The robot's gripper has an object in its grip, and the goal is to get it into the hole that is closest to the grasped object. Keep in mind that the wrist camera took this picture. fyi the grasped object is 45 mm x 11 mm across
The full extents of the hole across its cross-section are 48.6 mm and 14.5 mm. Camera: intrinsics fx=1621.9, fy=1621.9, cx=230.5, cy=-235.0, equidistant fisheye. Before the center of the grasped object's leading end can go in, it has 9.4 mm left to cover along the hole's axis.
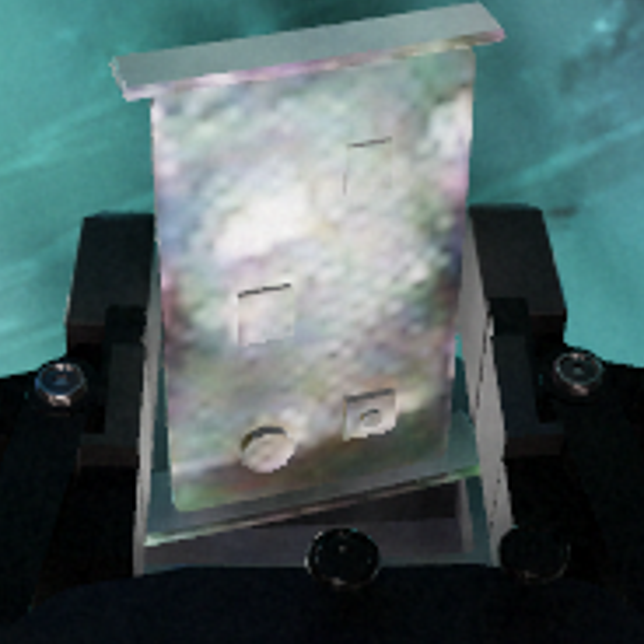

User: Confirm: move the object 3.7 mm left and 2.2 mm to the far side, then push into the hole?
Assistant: No. Swing the object's tail end 4° to the near side, pivoting on its leading end. Roll it 15° clockwise, as seen from its tail end. Then make that move, and push it straight in.
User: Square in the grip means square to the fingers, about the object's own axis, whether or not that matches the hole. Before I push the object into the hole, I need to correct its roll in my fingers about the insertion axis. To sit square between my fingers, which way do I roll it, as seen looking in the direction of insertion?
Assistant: Clockwise
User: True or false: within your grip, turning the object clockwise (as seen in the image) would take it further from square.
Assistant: False
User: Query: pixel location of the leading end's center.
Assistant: (307, 483)
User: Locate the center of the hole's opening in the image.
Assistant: (278, 518)
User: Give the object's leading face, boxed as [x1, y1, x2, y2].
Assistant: [117, 417, 495, 550]
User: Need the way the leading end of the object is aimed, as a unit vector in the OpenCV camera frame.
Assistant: [0.02, 0.94, 0.34]
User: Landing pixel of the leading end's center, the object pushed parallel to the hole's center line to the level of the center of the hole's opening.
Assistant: (308, 530)
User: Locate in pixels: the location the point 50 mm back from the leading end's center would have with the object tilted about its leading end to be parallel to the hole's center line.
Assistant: (300, 169)
